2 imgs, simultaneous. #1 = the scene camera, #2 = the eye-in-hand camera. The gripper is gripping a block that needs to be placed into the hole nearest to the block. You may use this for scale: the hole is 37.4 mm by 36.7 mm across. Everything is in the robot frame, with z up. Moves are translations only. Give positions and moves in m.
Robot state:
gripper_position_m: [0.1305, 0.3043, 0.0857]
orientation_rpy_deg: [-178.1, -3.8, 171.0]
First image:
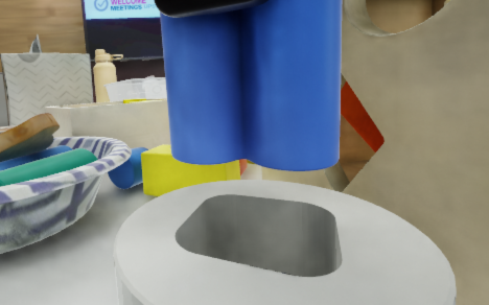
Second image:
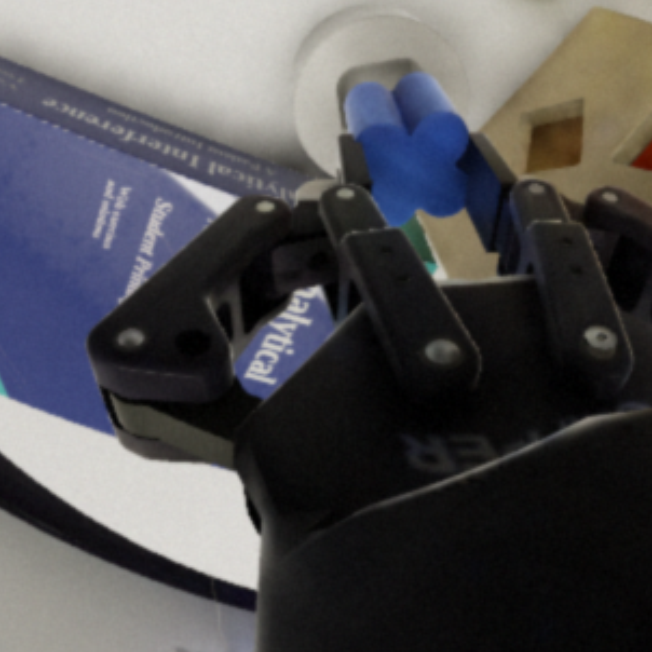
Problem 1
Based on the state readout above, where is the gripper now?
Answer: [0.1305, 0.3043, 0.0857]

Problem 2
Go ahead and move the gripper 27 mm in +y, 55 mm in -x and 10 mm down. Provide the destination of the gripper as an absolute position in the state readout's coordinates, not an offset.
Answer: [0.0755, 0.3313, 0.0757]

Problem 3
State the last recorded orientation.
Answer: [-178.1, -3.8, 171.0]
